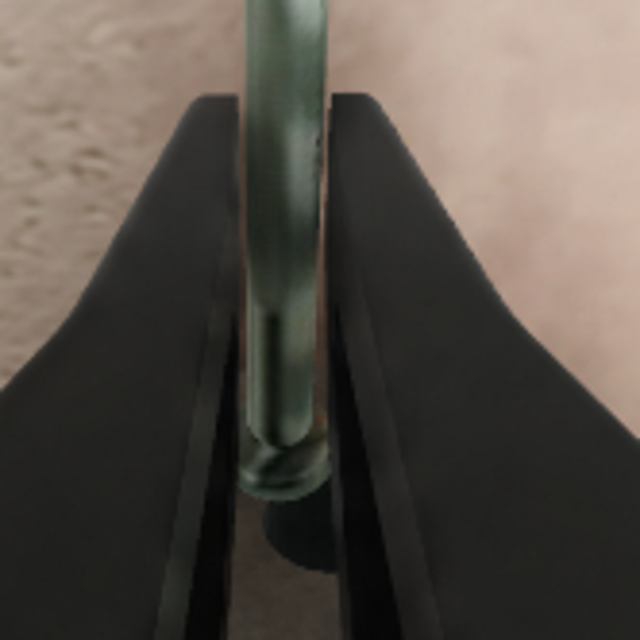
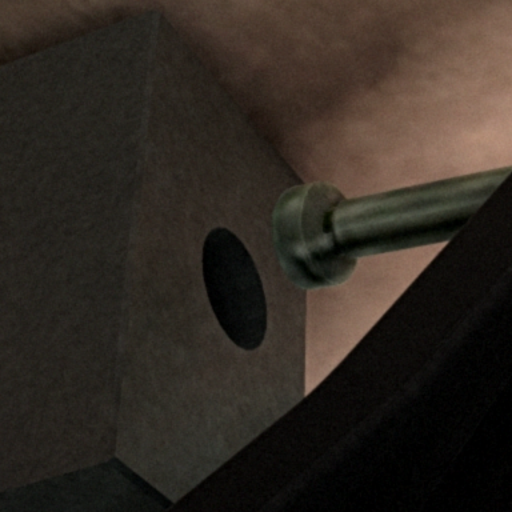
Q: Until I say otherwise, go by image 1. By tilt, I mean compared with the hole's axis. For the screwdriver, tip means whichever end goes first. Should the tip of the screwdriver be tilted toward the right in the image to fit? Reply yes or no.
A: no
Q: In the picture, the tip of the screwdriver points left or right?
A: right
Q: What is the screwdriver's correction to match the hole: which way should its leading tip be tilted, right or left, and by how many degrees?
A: Left, 2 degrees
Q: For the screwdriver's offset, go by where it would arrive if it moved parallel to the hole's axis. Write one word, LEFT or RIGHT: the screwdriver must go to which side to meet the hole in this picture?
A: RIGHT
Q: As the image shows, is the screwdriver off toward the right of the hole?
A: No
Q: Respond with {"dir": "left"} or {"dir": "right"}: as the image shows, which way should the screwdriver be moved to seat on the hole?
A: {"dir": "right"}
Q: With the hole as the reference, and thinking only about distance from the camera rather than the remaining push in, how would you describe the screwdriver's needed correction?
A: Further from the camera
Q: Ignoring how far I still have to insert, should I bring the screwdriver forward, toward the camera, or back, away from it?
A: I should bring it back.
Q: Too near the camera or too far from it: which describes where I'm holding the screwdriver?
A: Too near the camera.
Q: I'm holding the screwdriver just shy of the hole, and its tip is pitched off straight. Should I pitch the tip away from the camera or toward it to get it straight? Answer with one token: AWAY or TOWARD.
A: TOWARD
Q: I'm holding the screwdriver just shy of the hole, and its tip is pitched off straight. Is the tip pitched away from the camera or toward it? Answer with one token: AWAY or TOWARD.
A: AWAY
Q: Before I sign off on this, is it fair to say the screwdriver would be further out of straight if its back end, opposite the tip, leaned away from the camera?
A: No
